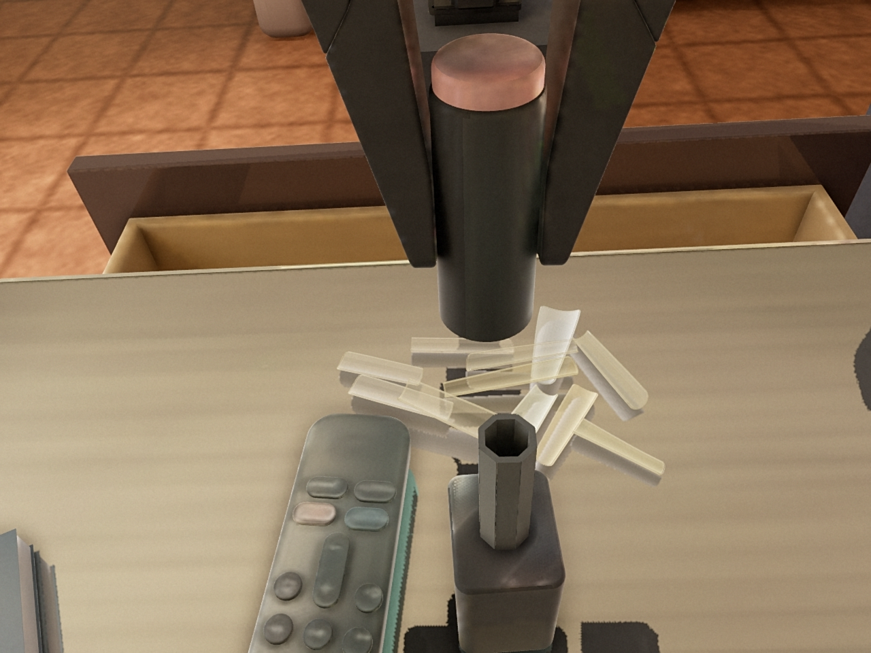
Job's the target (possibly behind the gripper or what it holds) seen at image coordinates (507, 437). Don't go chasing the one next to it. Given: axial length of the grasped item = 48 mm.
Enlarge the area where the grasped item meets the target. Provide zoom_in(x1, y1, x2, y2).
zoom_in(220, 50, 690, 520)
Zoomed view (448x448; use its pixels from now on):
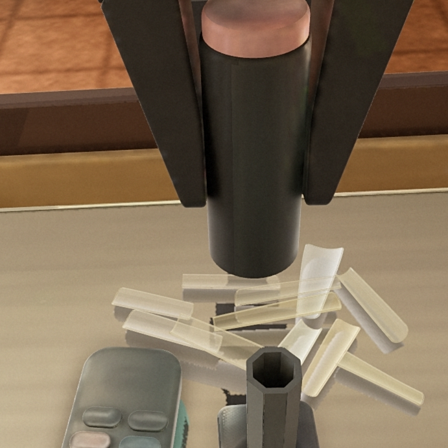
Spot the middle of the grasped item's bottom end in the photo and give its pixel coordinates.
(253, 245)
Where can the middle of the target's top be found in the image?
(274, 369)
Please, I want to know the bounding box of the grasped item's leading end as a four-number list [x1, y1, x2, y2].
[209, 215, 298, 278]
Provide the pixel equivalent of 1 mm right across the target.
4.6
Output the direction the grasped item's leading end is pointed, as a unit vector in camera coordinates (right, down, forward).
[0.05, 0.69, 0.72]
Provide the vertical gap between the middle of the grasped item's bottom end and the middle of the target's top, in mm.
32 mm
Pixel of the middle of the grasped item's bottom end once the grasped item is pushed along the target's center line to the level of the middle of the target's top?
(253, 343)
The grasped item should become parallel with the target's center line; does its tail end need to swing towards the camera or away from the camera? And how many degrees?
Towards, 0.8 degrees
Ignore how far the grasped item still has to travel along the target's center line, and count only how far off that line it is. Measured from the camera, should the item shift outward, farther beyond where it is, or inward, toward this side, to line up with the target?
Inward
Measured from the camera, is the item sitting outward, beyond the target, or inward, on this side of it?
Outward
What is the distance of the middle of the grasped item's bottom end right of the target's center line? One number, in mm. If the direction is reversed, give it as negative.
-5
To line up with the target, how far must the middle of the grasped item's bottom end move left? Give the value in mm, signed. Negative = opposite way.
-5
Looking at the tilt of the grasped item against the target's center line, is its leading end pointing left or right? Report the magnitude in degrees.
Left, 0.4 degrees
